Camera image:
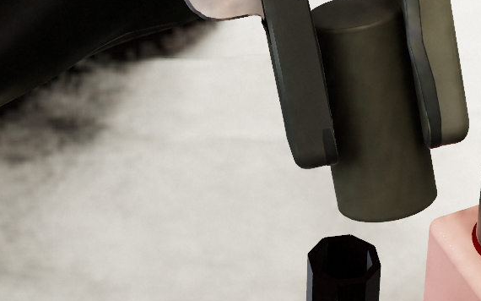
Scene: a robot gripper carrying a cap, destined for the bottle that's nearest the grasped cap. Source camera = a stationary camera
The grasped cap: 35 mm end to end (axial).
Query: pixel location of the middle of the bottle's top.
(344, 259)

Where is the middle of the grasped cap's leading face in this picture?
(387, 200)

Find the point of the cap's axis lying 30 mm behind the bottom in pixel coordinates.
(358, 36)

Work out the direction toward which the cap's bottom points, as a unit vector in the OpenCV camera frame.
[0.22, 0.92, 0.34]

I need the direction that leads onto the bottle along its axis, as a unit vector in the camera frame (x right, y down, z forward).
[0.06, 0.76, 0.64]

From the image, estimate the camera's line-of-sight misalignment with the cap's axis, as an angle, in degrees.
65 degrees

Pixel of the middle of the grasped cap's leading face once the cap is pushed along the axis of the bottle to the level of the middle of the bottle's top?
(384, 250)

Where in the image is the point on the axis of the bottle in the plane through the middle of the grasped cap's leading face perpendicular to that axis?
(346, 210)

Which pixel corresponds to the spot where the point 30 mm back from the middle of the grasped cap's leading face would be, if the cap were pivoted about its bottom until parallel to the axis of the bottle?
(396, 64)

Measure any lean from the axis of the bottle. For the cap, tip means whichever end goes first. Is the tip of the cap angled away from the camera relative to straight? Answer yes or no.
no

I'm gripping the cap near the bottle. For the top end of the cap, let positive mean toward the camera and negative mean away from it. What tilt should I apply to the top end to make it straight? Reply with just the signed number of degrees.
18

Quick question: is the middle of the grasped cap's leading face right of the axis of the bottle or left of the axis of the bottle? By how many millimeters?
Right, 6.8 mm

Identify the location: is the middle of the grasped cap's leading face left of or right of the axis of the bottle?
Right

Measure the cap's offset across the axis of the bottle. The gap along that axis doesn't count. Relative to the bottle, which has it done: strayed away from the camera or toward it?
away

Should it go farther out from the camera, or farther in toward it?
Farther in toward the camera, 3.0 mm.

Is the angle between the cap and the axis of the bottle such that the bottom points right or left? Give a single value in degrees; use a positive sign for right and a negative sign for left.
12

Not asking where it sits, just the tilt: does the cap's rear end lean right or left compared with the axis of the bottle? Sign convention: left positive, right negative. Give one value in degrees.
12
